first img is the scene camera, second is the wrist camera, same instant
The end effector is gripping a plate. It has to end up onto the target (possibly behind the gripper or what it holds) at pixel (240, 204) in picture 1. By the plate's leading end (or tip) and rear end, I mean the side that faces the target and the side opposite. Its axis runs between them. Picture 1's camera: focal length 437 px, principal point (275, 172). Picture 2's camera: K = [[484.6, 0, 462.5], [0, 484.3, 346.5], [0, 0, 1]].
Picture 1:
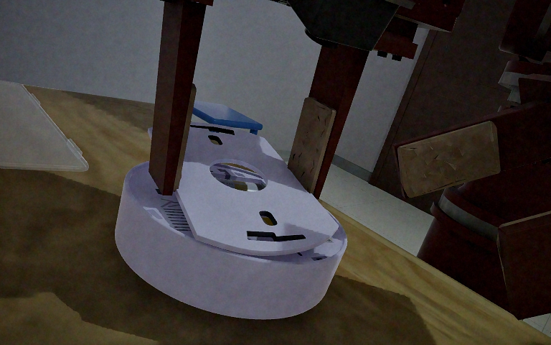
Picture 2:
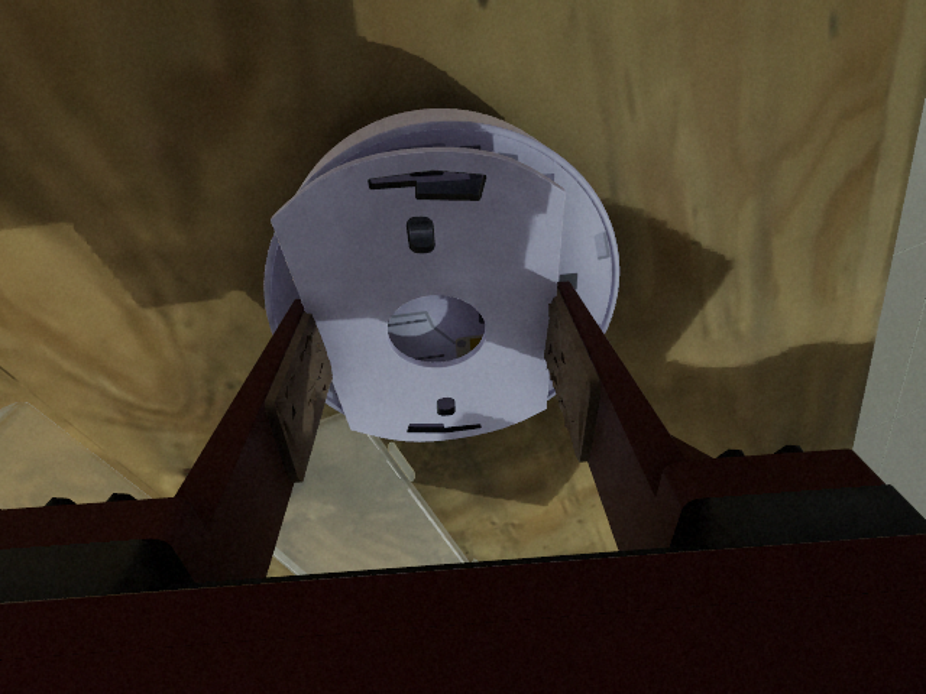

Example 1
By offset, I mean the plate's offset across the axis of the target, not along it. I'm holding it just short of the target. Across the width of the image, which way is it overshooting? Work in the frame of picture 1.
To the left.

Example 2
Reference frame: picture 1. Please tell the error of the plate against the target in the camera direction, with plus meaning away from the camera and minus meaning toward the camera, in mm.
-2 mm

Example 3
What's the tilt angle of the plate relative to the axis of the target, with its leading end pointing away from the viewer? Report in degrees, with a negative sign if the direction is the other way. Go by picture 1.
10.7

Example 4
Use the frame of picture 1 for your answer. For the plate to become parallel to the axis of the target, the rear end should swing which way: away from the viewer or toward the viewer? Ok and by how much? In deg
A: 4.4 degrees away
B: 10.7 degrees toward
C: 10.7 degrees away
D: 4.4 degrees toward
C
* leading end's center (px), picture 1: (236, 179)
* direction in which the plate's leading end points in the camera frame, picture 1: [-0.31, 0.84, 0.44]
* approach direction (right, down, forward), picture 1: [-0.31, 0.91, 0.27]
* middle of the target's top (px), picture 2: (448, 308)
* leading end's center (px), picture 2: (435, 329)
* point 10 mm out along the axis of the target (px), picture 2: (452, 327)
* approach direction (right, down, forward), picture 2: [-0.13, -0.57, 0.81]
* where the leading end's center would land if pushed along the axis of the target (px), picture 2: (431, 307)
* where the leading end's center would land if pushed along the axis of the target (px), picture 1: (229, 202)
